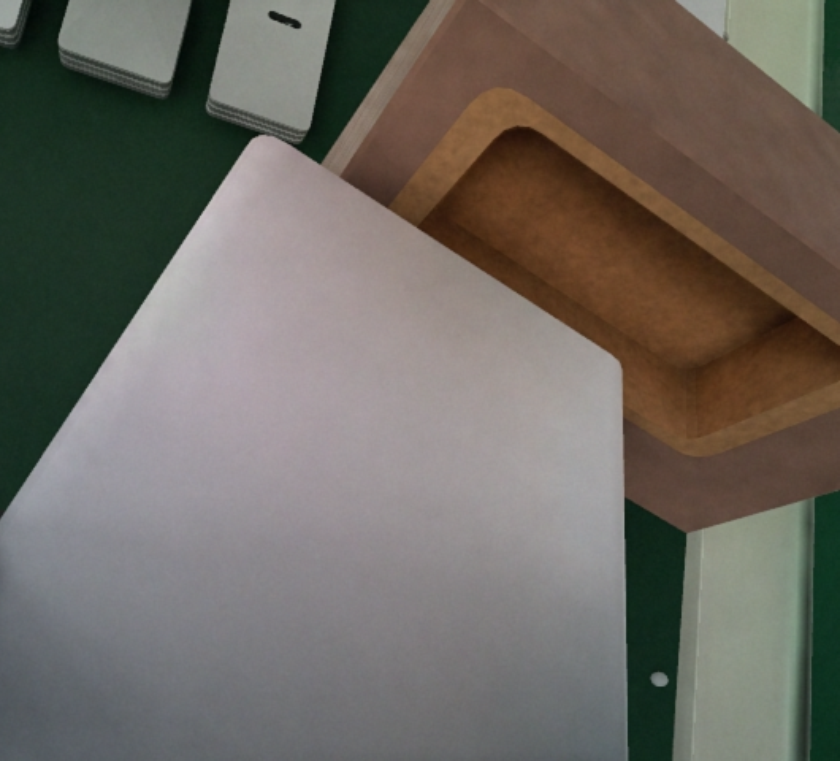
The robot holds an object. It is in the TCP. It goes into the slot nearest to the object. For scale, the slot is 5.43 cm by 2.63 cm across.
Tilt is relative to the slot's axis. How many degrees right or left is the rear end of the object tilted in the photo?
2.6° right.
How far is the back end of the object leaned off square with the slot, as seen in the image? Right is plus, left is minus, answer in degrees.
2.6°
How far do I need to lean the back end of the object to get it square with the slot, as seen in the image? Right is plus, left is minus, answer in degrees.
-2.6°
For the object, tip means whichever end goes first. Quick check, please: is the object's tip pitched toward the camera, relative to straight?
No
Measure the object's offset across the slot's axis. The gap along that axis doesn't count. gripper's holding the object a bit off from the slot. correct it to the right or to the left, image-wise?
to the right
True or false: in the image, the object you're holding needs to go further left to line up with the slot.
False
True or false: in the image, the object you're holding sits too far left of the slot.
True
